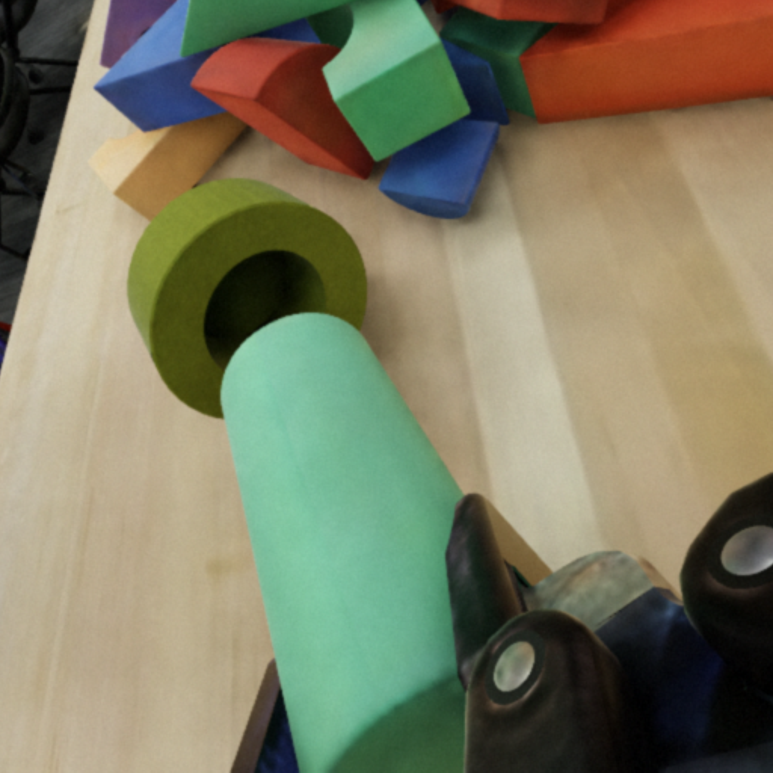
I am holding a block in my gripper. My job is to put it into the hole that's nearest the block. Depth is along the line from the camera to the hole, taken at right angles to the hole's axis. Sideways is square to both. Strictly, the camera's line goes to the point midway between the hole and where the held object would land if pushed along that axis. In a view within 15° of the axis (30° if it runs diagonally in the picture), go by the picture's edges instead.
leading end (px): (297, 381)
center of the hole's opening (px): (267, 316)
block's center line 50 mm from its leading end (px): (380, 583)
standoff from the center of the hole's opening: 36.7 mm
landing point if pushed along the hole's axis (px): (239, 316)
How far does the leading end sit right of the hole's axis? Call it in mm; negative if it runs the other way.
-5.6
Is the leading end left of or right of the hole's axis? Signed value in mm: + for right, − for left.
-5.6
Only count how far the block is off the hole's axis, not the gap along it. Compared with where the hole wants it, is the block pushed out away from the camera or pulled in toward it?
Pulled in
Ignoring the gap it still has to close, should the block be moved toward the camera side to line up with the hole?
No
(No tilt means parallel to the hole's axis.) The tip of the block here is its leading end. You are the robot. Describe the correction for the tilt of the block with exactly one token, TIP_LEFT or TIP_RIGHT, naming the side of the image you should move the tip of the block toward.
TIP_LEFT
